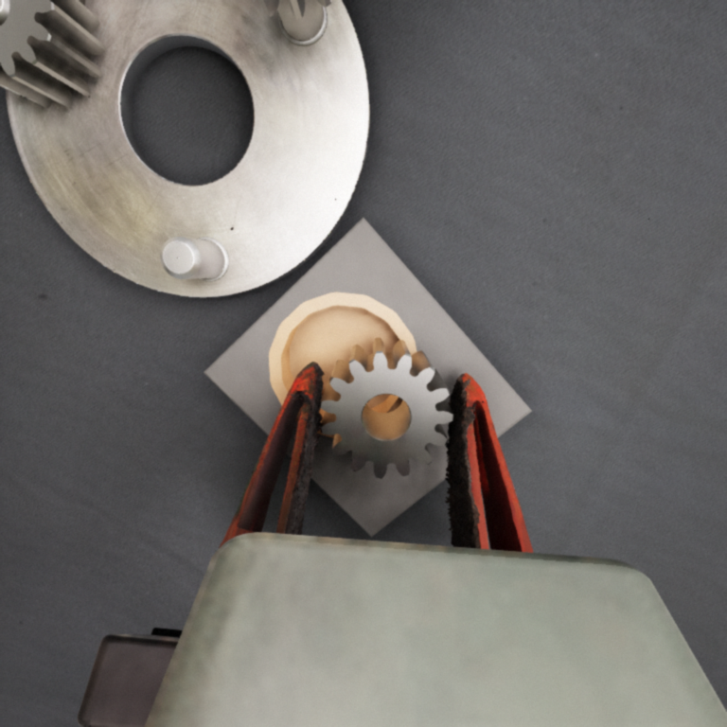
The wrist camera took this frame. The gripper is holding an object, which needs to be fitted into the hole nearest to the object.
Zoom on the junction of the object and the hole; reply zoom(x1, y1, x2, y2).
zoom(270, 310, 600, 640)
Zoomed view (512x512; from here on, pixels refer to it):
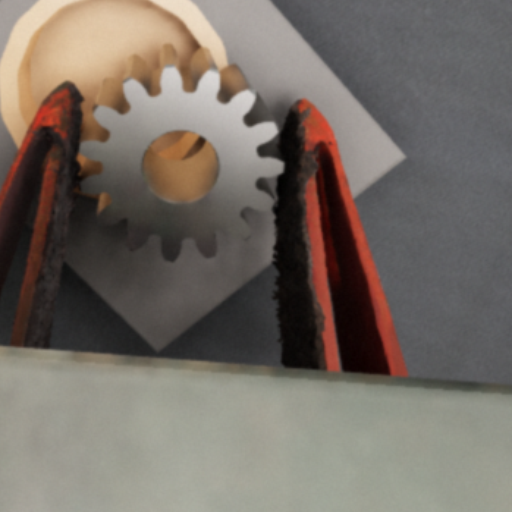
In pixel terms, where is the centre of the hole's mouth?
(114, 91)
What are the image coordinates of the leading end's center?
(176, 130)
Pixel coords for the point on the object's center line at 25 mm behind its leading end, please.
(180, 167)
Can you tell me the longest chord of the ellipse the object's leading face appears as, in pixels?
175 px
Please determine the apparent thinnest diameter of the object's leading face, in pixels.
167 px
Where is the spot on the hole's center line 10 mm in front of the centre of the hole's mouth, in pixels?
(111, 102)
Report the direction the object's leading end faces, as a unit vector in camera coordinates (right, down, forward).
[0.02, -0.23, 0.97]
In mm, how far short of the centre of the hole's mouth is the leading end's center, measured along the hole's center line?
Unclear when looking along the axis: about 0 to 9 mm. A side view would settle it.
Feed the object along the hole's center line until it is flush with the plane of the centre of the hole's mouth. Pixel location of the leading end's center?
(176, 127)
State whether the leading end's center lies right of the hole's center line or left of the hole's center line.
right
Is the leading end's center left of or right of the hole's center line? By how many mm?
right, 15.9 mm
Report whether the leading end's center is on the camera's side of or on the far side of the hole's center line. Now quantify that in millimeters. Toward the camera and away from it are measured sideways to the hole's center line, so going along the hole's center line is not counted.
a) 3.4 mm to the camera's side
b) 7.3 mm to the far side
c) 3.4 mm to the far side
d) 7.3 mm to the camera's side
b
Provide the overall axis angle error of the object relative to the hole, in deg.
1°
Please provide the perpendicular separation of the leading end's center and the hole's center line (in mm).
17.5 mm
